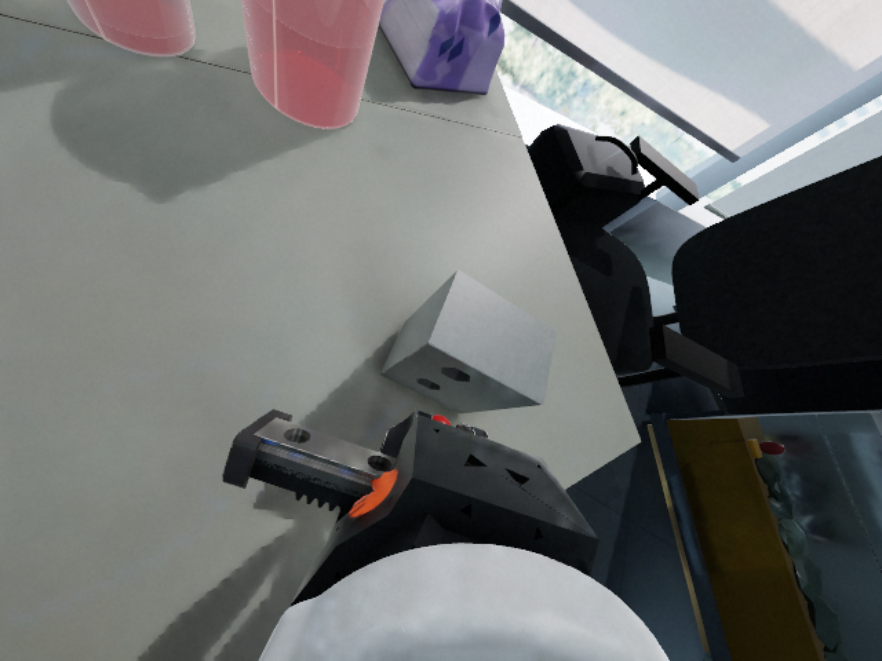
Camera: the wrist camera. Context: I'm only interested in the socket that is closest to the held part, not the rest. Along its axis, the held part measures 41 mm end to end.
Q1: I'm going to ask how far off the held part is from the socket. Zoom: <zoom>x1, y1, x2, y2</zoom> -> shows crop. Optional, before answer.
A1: <zoom>370, 320, 510, 460</zoom>
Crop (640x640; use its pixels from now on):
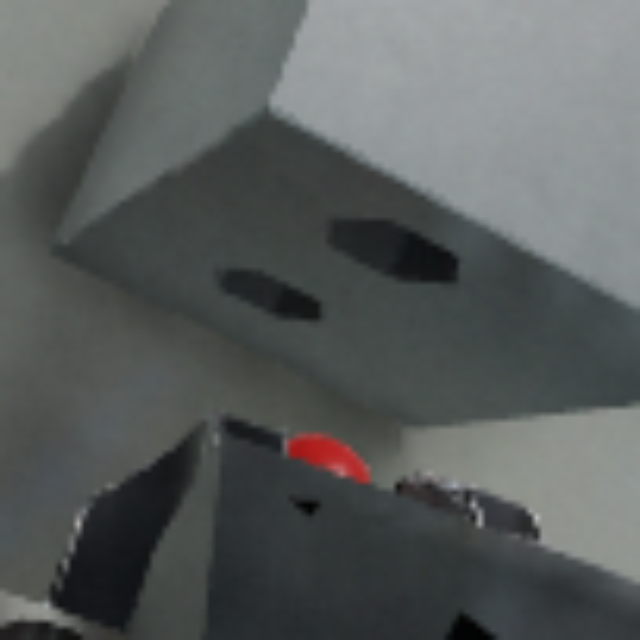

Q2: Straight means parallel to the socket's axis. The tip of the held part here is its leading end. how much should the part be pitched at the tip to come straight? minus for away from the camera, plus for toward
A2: +5°

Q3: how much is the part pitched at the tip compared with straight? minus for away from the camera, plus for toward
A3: -5°

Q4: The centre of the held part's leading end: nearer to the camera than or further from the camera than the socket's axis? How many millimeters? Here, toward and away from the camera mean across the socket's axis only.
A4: Can't tell exactly from this view: probably between 4.0 mm nearer and 5.0 mm further. A closer look or another angle would help.
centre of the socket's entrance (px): (390, 251)
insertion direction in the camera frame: [0.33, -0.83, 0.45]
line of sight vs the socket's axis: 70°
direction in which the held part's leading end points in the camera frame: [0.27, -0.81, 0.53]
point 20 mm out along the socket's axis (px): (337, 408)
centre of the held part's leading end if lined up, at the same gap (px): (329, 433)
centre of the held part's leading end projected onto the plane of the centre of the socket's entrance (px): (389, 259)
